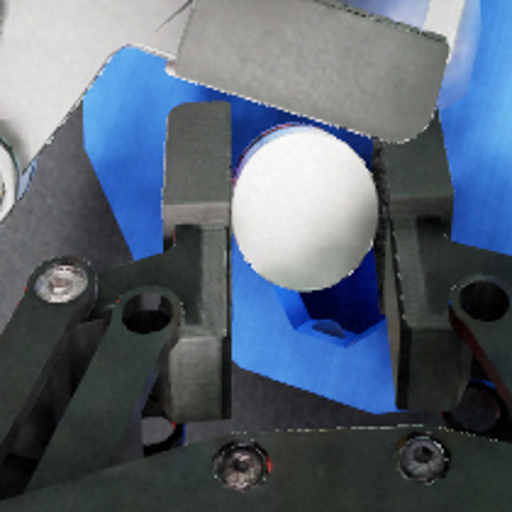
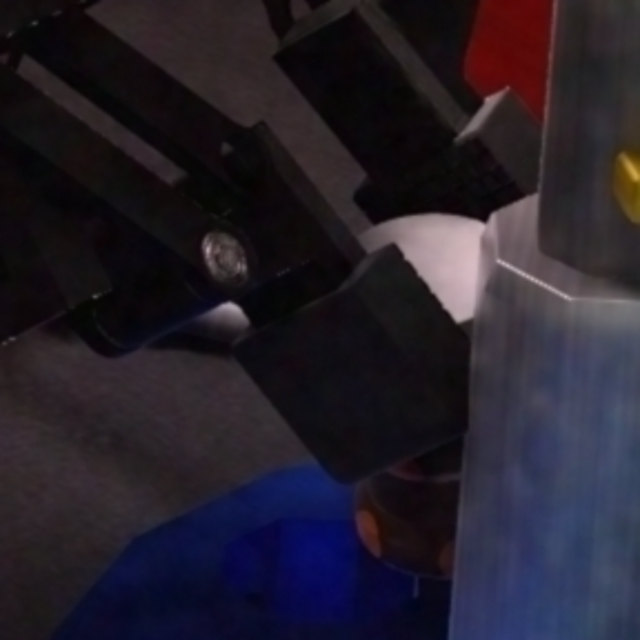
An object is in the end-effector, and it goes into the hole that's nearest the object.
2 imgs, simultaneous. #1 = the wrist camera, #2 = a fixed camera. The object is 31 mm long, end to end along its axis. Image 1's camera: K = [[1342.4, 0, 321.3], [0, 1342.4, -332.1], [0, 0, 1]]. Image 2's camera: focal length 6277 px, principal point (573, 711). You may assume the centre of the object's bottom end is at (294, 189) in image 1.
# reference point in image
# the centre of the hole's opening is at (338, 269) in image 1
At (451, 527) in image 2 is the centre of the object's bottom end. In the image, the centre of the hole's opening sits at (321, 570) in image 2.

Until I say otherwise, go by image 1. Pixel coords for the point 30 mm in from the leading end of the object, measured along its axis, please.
(304, 209)
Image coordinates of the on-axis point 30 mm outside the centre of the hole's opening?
(312, 284)
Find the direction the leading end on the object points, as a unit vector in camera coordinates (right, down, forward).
[-0.06, 0.29, 0.96]
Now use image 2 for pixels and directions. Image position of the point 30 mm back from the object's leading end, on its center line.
(425, 278)
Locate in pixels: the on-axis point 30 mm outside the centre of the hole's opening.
(339, 301)
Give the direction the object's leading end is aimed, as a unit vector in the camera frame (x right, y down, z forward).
[0.07, 0.76, 0.65]
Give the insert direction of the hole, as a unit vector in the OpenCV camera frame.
[-0.08, 0.83, 0.55]
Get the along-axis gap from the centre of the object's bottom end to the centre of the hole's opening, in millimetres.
5.8 mm
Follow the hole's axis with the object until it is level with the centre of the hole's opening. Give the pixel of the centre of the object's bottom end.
(447, 577)
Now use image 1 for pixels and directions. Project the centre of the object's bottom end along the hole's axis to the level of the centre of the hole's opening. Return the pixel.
(299, 189)
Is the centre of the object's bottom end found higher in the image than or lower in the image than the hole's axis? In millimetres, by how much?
higher, 10.8 mm
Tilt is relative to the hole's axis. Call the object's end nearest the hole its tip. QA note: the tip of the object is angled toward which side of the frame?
Left
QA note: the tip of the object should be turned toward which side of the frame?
Right
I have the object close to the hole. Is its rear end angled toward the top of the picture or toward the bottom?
Bottom
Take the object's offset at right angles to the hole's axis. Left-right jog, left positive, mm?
-5.6 mm
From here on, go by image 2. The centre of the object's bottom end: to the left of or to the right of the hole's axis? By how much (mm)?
right, 12.2 mm
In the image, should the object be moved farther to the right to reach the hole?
No
